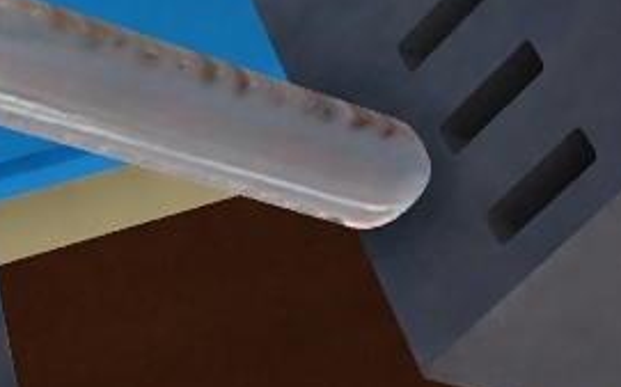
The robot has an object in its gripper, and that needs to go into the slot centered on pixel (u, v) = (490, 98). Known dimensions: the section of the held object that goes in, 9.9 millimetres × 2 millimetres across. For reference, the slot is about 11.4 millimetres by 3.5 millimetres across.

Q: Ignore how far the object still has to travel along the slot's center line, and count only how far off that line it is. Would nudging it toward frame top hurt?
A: No
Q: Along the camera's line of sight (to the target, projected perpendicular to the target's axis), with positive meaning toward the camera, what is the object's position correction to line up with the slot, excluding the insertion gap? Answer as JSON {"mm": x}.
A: {"mm": 2.0}
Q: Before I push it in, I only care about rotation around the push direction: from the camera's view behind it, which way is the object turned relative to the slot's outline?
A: Counterclockwise
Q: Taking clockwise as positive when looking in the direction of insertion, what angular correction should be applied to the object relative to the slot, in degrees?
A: 12°
